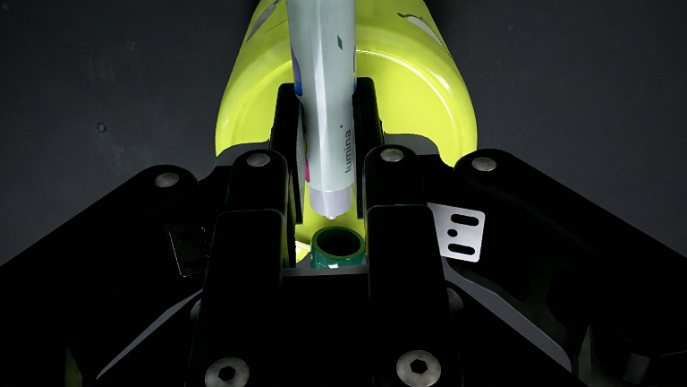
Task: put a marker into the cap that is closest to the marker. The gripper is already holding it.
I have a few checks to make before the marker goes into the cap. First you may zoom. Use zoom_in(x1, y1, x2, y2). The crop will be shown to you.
zoom_in(190, 60, 430, 300)
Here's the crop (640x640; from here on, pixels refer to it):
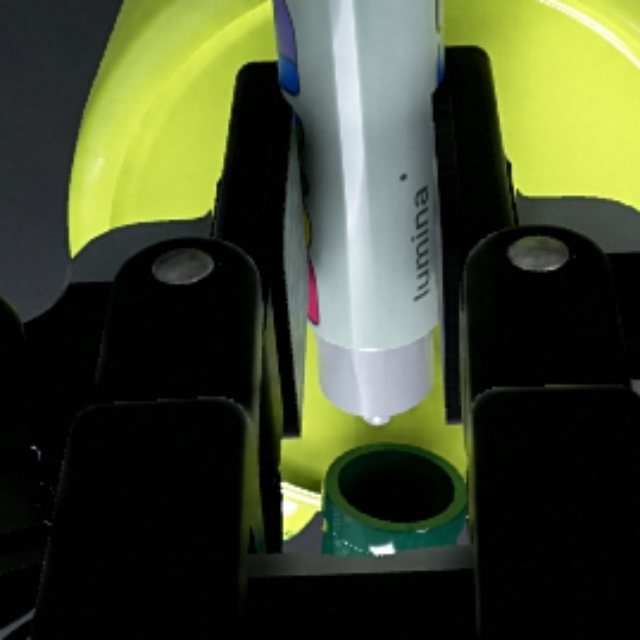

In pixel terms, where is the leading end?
(378, 420)

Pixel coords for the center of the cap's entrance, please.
(396, 485)

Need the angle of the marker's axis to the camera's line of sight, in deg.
43.8

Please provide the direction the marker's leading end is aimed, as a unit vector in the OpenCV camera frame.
[0.02, 0.72, 0.69]

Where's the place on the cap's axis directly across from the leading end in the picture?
(406, 407)

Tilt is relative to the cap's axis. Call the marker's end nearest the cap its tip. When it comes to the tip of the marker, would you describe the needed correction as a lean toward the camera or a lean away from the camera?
Toward

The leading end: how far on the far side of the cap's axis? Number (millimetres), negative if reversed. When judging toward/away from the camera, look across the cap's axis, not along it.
-3

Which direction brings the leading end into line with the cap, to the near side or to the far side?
far side

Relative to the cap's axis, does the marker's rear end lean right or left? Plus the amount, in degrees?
6.8° left

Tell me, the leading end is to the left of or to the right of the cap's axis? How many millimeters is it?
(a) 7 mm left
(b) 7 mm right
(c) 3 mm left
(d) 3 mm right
c

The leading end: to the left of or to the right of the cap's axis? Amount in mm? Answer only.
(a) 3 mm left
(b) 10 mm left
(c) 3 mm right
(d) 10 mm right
a
